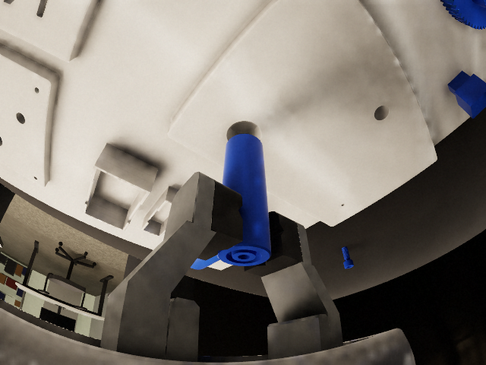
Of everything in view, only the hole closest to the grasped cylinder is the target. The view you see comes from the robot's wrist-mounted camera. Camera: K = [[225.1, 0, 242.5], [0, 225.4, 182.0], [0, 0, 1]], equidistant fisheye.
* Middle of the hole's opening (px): (244, 135)
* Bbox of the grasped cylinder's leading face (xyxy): [225, 133, 262, 161]
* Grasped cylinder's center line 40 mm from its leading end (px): (244, 230)
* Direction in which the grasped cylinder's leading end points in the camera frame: [0.01, -0.74, 0.67]
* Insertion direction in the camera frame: [-0.03, -0.75, 0.67]
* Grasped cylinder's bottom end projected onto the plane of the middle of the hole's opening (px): (243, 129)

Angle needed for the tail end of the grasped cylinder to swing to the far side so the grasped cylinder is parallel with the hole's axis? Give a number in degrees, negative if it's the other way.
+0.3

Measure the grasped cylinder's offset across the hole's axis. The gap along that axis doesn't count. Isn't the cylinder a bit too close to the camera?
Yes

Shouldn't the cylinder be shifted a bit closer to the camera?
No

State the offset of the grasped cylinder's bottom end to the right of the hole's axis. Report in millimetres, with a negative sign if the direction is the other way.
-0.2
